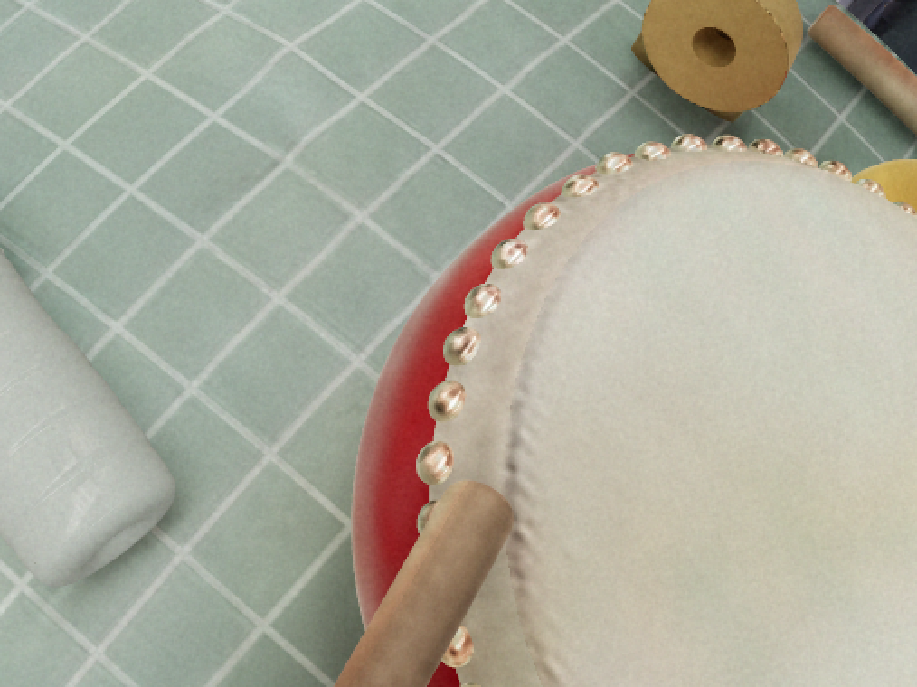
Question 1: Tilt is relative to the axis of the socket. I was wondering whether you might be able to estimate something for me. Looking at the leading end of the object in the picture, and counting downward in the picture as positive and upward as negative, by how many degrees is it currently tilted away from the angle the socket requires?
-9°
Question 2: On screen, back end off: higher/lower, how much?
Lower, 9°
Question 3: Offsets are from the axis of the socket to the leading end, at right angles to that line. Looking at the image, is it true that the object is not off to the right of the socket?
No
